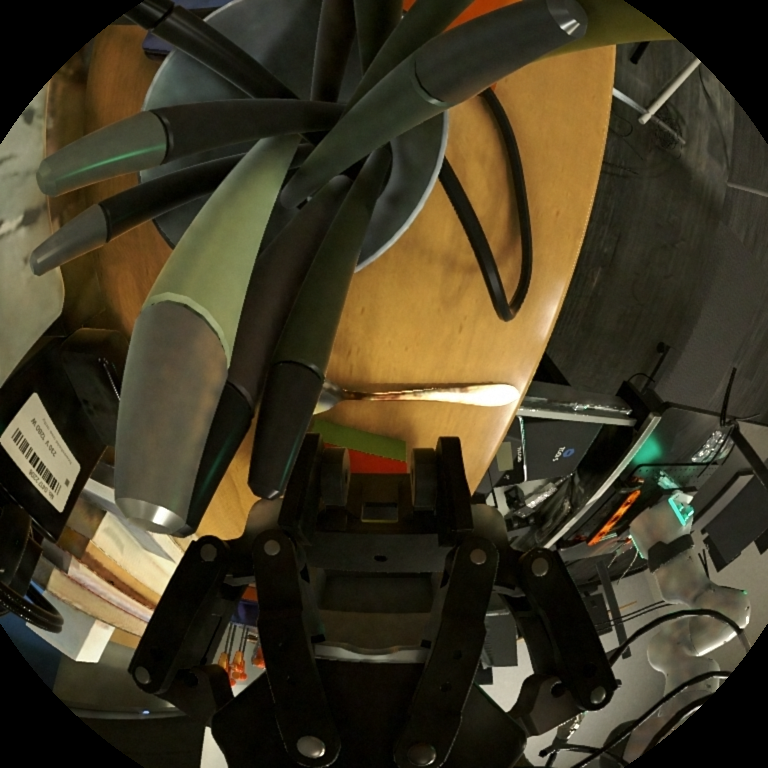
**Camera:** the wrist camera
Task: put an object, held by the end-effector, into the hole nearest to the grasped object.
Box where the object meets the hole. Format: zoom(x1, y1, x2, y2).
zoom(250, 390, 530, 670)
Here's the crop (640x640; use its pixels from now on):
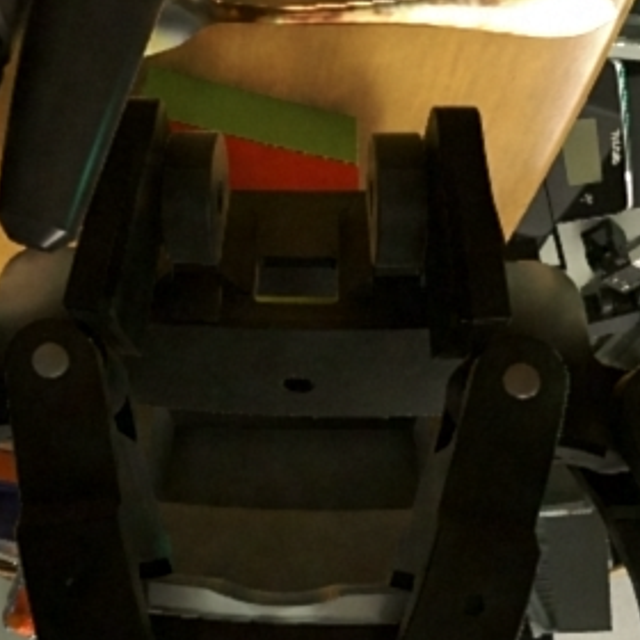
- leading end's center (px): (299, 349)
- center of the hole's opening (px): (290, 451)
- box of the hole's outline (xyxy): [142, 387, 437, 507]
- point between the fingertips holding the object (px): (298, 118)
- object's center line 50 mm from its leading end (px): (294, 175)
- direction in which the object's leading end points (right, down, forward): [0.01, 0.90, 0.45]
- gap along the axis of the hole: 58.1 mm
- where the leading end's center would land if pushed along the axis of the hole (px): (302, 435)
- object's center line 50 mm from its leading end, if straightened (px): (296, 210)
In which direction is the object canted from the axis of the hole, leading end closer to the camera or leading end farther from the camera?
closer
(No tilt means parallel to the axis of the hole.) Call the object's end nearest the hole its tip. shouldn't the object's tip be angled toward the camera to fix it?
no
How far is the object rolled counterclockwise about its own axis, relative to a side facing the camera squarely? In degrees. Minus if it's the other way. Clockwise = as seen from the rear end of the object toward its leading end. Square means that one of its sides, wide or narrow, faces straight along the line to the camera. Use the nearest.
-3
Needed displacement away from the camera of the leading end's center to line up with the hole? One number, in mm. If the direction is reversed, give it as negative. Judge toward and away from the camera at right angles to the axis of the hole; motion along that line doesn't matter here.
-4.6
